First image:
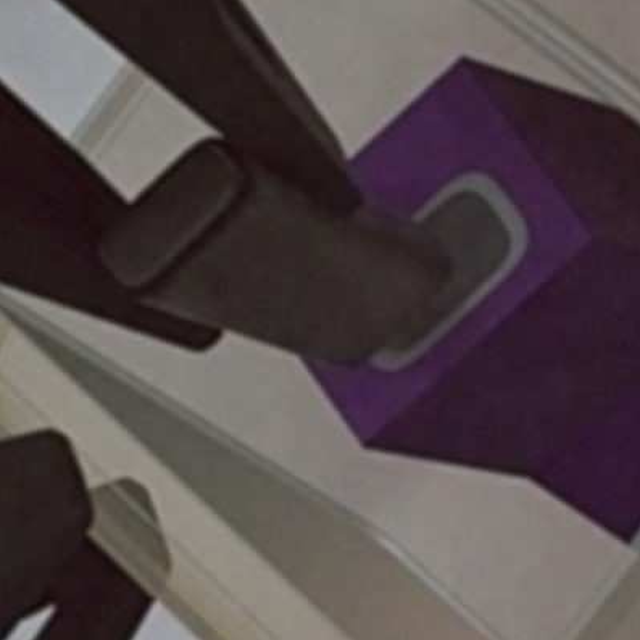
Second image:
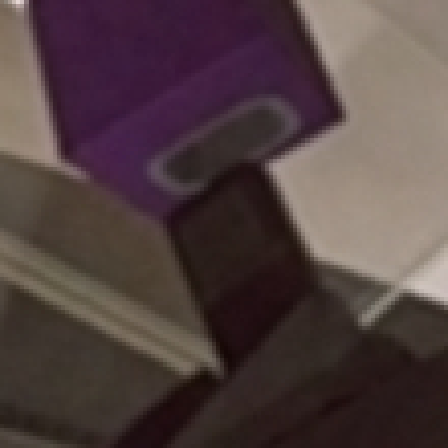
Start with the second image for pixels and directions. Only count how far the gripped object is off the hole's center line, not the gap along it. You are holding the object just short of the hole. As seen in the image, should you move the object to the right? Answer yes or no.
Yes

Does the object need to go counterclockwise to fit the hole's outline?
No

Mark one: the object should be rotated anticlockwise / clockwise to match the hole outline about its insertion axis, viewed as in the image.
clockwise

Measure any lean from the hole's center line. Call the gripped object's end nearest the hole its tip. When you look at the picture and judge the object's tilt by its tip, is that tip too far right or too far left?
The tip is too far left.

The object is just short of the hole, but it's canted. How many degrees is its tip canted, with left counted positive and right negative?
+5°

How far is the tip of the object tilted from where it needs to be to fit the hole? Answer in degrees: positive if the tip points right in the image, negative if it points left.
-5°

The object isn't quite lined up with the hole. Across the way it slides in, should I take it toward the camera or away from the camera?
toward
